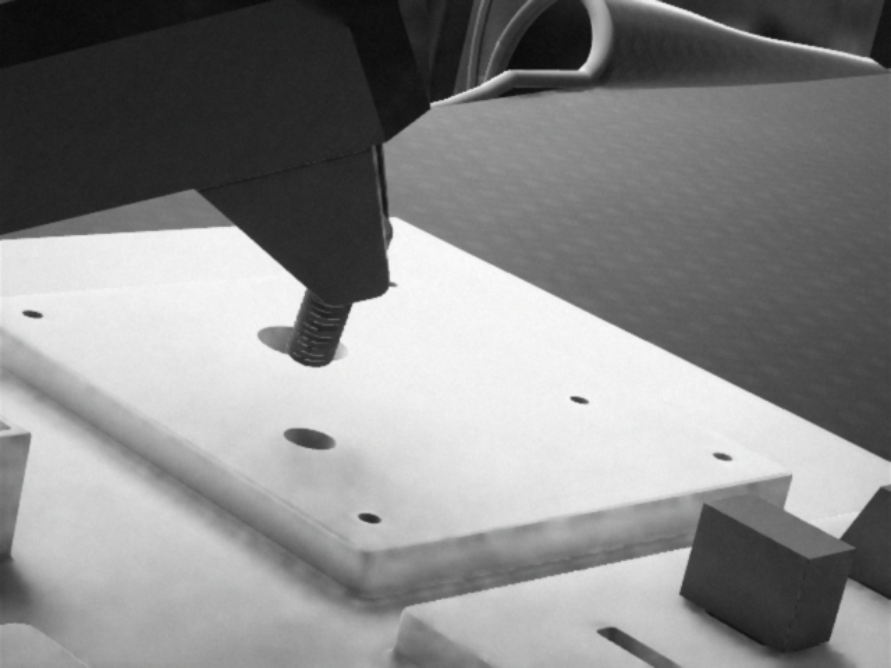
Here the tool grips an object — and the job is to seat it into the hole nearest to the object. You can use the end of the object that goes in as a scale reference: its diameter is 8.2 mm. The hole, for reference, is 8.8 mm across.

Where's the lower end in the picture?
(309, 353)
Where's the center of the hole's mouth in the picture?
(310, 438)
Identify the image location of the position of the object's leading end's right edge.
(332, 361)
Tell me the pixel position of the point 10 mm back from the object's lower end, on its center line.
(325, 307)
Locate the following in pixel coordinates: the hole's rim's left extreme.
(284, 432)
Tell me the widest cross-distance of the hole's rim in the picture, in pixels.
53
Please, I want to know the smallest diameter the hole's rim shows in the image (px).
18
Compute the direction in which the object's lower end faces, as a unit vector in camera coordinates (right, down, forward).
[-0.31, 0.79, 0.53]
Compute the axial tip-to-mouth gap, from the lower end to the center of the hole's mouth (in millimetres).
12
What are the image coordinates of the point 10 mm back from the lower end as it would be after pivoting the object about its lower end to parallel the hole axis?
(320, 299)
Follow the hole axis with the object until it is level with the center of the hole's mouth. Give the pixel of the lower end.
(295, 417)
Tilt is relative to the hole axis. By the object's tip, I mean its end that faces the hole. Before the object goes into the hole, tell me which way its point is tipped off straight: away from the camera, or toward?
Away
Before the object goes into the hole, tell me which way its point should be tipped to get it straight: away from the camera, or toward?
Toward
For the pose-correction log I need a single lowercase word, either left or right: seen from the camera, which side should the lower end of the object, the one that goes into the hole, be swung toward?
right
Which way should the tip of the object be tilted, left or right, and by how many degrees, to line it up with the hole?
Right, 6.4 degrees
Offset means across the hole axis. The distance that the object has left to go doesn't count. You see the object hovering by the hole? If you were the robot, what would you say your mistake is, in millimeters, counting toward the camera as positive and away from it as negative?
-8 mm
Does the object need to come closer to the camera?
Yes.
